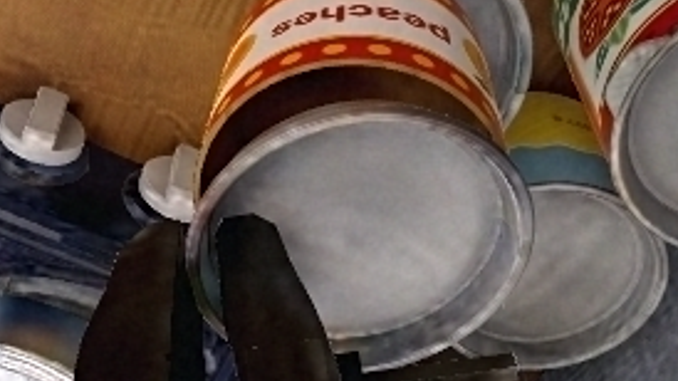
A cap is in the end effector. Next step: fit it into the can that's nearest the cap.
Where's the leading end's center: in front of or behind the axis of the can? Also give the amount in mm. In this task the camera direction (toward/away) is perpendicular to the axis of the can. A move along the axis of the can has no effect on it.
0.2 mm behind

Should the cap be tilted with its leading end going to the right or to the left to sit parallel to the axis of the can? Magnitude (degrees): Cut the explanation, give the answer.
9 degrees right

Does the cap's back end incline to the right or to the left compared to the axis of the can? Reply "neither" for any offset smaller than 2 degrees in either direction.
right

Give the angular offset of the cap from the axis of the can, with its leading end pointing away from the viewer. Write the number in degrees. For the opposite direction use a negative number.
-5

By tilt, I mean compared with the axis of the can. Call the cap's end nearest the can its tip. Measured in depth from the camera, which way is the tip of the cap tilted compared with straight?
Toward the camera
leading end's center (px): x=351, y=229
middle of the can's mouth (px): x=349, y=203
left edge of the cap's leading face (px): x=200, y=243
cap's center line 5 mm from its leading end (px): x=355, y=245
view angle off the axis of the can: 33 degrees
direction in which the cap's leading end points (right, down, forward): [-0.04, -0.66, 0.75]
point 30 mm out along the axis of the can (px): x=347, y=295
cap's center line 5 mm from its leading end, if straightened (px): x=351, y=244
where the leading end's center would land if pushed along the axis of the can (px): x=351, y=204
